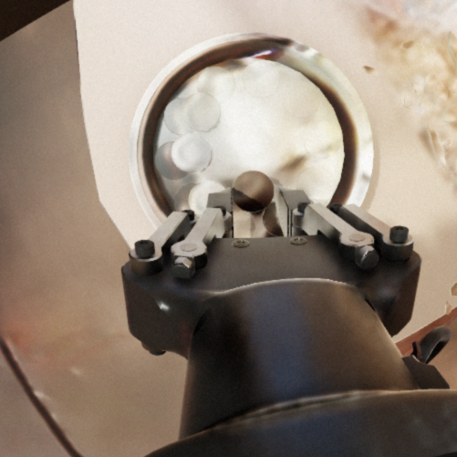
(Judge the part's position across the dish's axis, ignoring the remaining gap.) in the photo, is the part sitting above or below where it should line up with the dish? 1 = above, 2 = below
2
